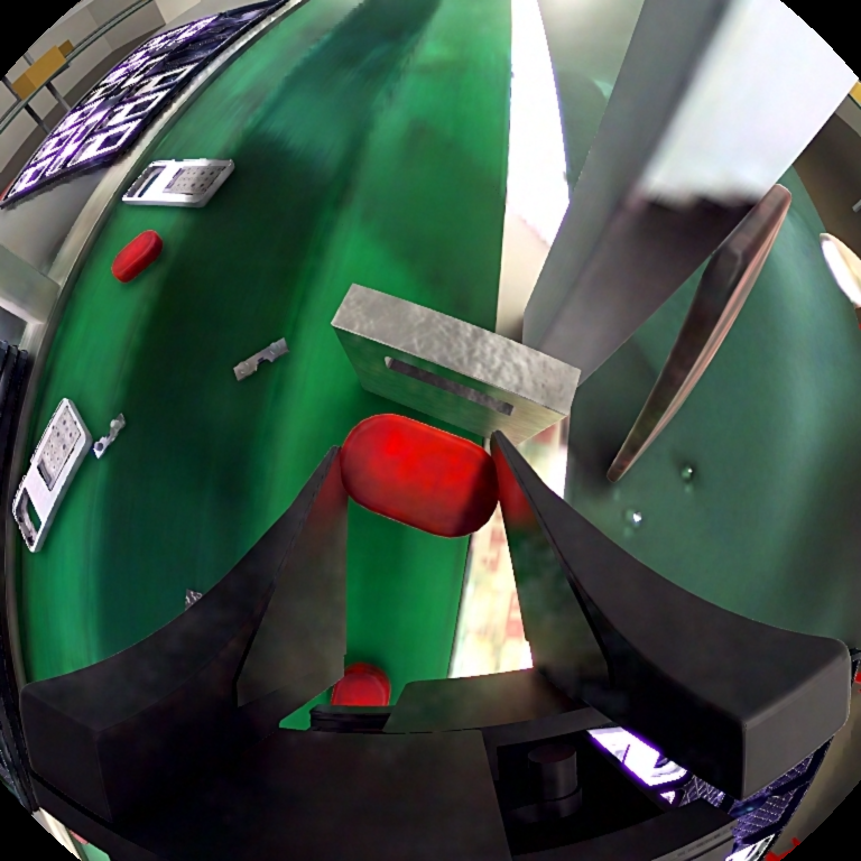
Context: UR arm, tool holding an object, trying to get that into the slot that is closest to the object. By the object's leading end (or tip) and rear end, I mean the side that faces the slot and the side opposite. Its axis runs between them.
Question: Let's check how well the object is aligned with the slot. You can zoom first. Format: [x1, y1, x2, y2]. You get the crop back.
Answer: [310, 190, 700, 580]
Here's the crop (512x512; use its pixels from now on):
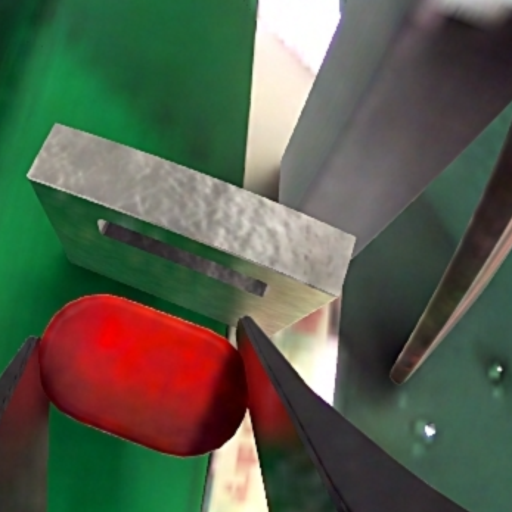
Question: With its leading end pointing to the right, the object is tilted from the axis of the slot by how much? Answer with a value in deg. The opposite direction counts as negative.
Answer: -1
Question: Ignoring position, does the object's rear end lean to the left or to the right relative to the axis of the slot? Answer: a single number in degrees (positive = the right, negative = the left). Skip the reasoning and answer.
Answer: 1
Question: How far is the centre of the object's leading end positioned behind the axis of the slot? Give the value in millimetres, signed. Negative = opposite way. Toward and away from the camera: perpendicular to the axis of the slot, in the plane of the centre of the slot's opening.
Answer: -23.6
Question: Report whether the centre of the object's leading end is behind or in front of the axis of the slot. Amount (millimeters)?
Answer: In front, 23.6 mm
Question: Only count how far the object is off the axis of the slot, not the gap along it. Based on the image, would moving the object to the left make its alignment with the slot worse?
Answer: No
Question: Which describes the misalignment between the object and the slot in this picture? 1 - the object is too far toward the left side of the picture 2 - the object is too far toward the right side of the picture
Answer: 2
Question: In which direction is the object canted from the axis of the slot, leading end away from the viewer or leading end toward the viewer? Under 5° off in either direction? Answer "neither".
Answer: neither
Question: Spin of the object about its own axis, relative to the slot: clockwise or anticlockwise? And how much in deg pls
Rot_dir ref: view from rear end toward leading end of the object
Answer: 0°
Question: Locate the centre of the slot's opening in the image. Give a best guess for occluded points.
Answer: (182, 258)
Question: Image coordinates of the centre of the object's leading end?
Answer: (165, 316)
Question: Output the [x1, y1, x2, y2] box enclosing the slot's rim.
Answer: [97, 221, 269, 295]
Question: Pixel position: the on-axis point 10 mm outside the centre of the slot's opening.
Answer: (171, 286)
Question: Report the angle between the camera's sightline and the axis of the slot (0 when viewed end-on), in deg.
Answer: 73°
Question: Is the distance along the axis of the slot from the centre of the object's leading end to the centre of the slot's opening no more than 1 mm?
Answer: No
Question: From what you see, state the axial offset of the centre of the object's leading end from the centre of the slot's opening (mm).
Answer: 23.9 mm
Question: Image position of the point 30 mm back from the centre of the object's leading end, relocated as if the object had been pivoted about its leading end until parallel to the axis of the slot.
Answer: (122, 422)
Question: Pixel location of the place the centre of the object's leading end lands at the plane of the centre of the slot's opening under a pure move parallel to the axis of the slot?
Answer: (198, 237)
